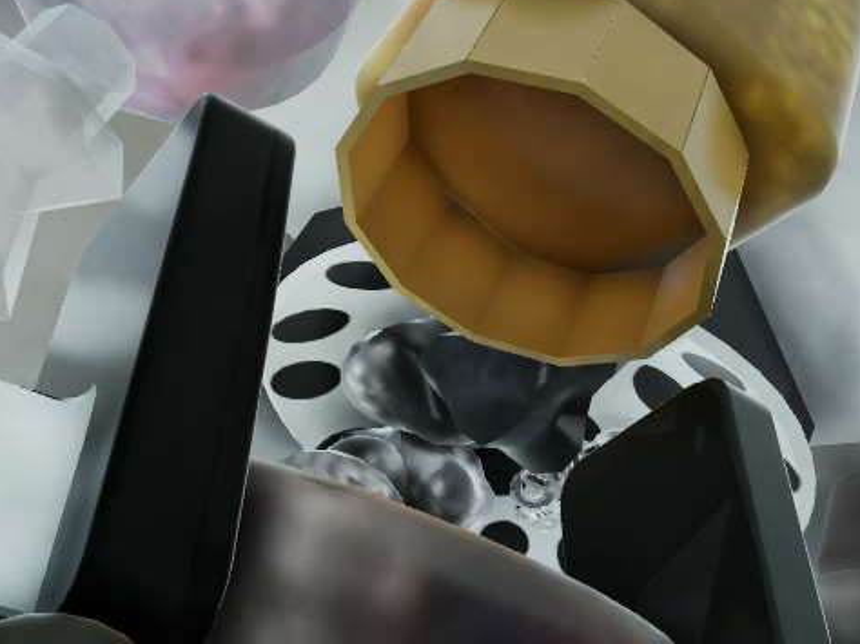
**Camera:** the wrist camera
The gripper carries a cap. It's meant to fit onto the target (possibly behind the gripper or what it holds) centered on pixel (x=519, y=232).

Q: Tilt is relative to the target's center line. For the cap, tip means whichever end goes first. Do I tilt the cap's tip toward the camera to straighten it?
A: No.
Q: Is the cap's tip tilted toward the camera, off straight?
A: Yes.
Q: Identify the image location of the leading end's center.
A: (407, 558)
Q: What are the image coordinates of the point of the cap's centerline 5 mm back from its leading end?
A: (383, 626)
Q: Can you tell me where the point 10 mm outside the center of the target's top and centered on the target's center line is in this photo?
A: (484, 307)
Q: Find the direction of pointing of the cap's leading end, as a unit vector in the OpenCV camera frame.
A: [0.32, -0.84, 0.44]
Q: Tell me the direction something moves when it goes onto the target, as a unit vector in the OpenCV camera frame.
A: [0.35, -0.66, 0.67]
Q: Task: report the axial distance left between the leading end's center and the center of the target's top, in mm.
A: 34 mm
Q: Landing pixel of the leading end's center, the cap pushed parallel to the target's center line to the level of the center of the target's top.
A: (544, 243)
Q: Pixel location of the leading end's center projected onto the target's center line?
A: (375, 542)
